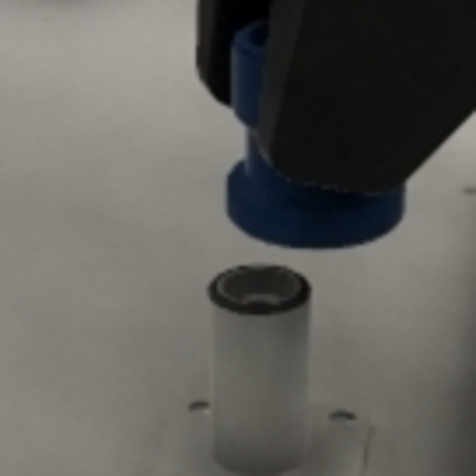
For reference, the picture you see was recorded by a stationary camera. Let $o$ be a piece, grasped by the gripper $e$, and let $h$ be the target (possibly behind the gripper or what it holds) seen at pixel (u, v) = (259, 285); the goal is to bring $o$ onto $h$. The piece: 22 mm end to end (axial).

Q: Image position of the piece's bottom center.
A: [315, 214]
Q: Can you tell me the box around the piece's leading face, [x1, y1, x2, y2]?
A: [226, 180, 404, 252]
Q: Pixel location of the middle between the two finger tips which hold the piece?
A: [306, 151]
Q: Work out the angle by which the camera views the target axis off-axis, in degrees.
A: 64°
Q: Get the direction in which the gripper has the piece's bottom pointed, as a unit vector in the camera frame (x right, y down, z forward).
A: [-0.01, 0.93, 0.37]
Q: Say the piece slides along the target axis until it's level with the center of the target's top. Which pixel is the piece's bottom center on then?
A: [315, 277]
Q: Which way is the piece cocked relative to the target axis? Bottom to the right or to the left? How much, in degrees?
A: 0°
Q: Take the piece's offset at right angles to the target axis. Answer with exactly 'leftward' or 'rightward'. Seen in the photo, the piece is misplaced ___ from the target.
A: rightward
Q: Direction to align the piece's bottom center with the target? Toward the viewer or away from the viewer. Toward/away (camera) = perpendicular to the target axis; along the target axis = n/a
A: Toward
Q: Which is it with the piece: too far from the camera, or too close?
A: Too far from the camera, 1.5 mm.
